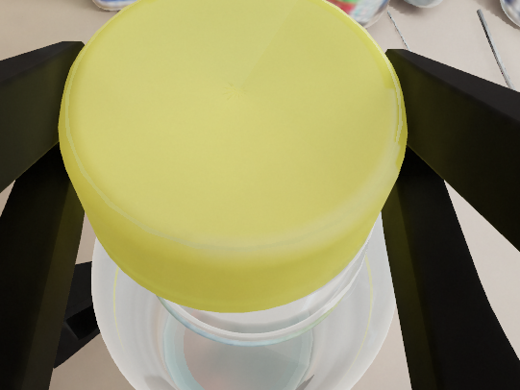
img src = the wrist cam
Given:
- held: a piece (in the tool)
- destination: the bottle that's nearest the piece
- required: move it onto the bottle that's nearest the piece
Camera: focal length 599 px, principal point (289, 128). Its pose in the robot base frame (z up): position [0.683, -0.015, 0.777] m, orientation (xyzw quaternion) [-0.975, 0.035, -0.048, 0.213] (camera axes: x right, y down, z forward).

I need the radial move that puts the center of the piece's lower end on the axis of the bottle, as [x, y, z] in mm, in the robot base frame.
[3.3, -0.3, 0.0]
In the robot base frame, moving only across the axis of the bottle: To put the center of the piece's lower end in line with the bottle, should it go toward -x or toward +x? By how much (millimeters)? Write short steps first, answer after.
Move to the right ≈ 3.3 mm, along [0.99, -0.10, 0.00]
Move away from the viewer ≈ 0.1 mm, along [0.10, 0.99, 0.00]
x: 3.3 × 0.99 + 0.1 × 0.1 = 3.3 mm
=> 3.3 mm +x
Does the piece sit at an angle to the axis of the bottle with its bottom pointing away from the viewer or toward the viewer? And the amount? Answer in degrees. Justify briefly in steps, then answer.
If it were straight, the piece would be seen about 21° from end-on
It's seen about 29° from end-on
Its top leans 29 - 21 = 8° away from the viewer, so its bottom points toward the viewer
=> 8 degrees toward
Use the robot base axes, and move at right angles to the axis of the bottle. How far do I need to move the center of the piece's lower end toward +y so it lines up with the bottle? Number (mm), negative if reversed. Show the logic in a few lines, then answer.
Move to the right ≈ 3.3 mm, along [0.99, -0.10, 0.00]
Move away from the viewer ≈ 0.1 mm, along [0.10, 0.99, 0.00]
y: 3.3 × -0.1 + 0.1 × 0.99 = -0.2 mm
=> -0.2
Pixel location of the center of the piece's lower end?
(236, 168)
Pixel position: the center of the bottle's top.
(258, 179)
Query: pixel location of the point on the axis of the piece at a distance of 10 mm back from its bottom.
(237, 130)
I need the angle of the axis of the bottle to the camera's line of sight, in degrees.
20
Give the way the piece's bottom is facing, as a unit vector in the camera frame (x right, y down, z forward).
[-0.09, 0.55, 0.83]
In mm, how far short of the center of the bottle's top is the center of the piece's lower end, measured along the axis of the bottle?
4.4 mm
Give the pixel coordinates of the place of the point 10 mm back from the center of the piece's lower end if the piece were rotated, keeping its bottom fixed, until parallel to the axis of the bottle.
(235, 140)
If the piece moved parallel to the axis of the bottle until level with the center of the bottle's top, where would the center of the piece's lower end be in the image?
(236, 178)
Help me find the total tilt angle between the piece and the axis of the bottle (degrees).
8
